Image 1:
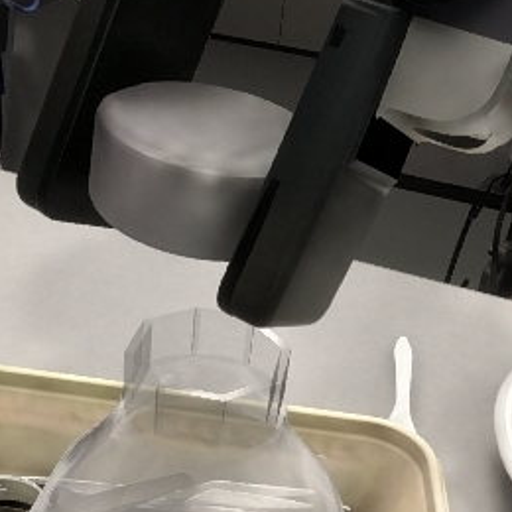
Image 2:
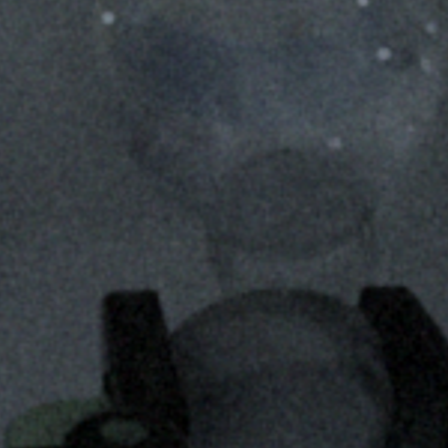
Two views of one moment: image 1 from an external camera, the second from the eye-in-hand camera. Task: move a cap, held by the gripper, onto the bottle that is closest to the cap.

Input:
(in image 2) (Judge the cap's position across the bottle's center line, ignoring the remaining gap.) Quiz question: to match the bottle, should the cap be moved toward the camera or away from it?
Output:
Away from it
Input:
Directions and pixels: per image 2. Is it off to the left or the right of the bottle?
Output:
left
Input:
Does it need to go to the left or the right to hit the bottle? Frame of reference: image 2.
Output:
right
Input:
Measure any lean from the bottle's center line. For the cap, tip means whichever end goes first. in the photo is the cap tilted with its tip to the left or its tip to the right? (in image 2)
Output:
left
